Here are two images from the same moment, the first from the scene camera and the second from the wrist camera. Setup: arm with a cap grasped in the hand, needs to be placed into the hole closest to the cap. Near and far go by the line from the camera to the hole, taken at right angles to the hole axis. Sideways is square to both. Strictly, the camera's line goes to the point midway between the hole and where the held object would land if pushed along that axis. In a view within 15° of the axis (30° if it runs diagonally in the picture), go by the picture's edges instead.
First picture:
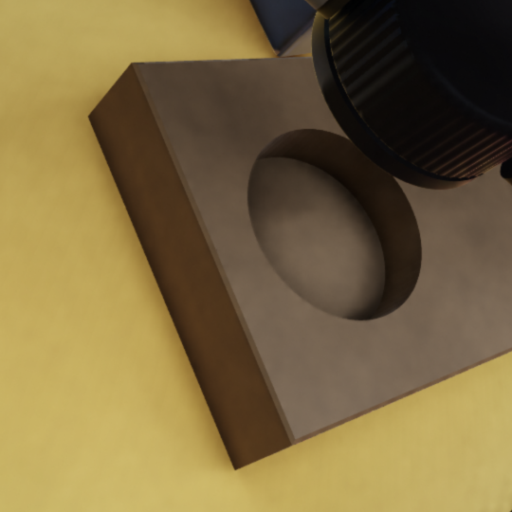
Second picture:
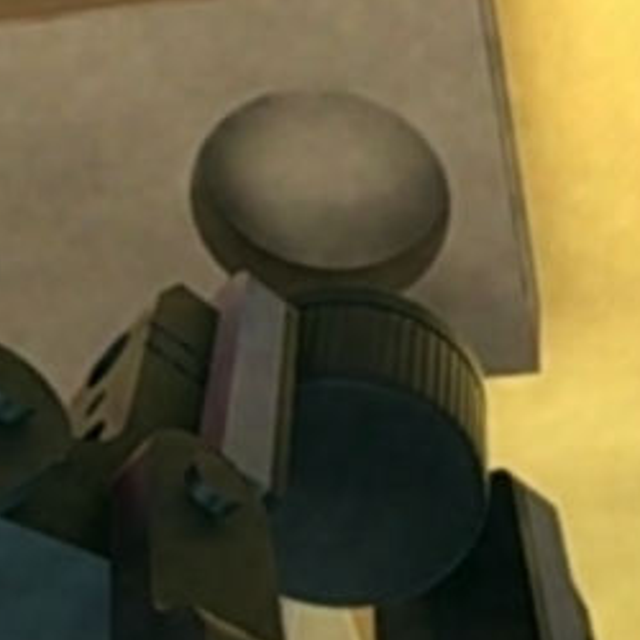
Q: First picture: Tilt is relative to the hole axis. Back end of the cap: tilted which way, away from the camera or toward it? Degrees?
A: Toward the camera, 3°

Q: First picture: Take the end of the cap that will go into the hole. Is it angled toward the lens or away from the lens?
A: Away from the lens

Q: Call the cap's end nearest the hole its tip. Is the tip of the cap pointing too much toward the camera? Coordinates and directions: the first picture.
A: No

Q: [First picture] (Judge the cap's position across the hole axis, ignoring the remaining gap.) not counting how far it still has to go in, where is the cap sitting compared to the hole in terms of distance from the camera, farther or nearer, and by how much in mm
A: nearer, 2.0 mm

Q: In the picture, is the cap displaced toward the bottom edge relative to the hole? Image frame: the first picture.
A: No
